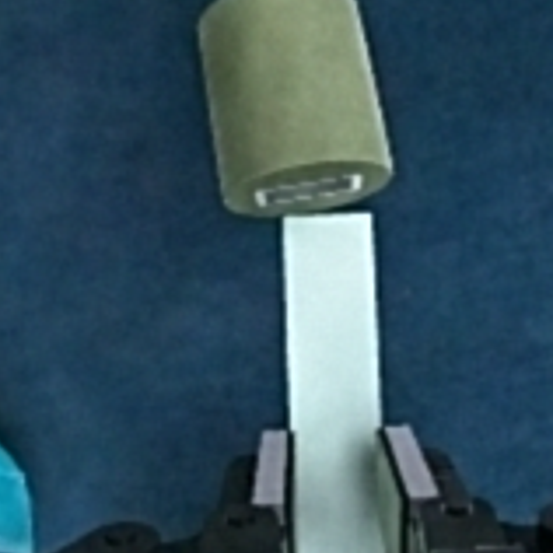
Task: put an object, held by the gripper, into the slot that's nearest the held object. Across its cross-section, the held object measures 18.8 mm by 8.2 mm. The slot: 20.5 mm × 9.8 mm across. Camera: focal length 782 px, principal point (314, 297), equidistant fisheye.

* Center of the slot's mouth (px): (308, 190)
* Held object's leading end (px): (326, 219)
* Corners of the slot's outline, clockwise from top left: (263, 192), (353, 176), (352, 189), (266, 203)
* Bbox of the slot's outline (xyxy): [263, 176, 353, 203]
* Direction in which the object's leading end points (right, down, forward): [-0.04, -0.99, 0.14]
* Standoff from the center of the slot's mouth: 8.6 mm
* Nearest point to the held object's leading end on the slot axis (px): (315, 226)
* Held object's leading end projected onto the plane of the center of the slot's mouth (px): (319, 183)
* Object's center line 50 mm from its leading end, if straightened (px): (367, 444)
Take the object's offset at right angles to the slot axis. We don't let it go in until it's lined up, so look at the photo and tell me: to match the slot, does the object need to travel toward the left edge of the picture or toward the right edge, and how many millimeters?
Toward the left edge, 2.7 mm
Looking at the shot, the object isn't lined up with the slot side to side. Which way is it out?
Right
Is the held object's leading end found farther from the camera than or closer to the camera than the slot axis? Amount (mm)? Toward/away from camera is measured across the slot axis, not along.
Unclear from this view: somewhere between 15.0 mm closer and 2.0 mm closer. A closer look or another angle would help.
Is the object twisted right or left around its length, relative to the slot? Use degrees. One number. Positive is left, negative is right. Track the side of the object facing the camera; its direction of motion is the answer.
-2
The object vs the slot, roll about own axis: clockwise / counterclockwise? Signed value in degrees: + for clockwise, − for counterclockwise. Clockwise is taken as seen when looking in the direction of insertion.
2
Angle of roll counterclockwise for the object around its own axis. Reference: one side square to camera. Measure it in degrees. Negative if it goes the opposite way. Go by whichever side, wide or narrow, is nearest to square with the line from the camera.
-3
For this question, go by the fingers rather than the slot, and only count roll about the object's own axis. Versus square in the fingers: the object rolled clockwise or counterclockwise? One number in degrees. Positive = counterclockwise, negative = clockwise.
-1
